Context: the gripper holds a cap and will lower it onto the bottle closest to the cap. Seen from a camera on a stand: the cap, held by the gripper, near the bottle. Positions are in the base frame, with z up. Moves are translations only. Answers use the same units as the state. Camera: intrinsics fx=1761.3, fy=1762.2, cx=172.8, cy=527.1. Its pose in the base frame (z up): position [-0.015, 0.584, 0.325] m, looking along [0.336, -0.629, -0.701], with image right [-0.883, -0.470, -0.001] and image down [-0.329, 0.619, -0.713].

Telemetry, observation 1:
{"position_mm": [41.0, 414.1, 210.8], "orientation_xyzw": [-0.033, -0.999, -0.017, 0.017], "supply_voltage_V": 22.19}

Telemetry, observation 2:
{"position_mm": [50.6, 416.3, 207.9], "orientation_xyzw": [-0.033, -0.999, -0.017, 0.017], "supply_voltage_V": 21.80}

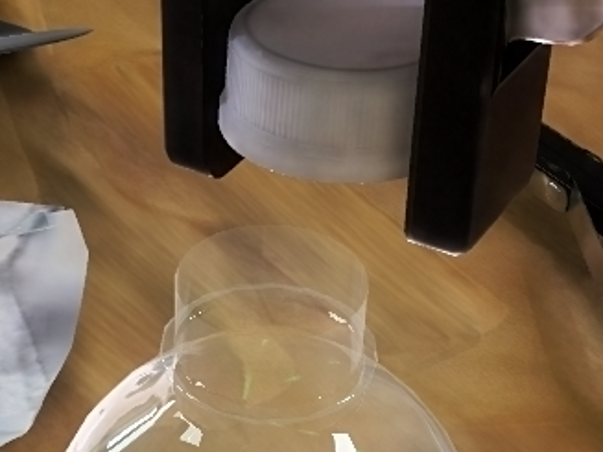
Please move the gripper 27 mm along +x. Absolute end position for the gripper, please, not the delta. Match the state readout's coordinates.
[77.6, 416.3, 207.9]

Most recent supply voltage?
21.80 V
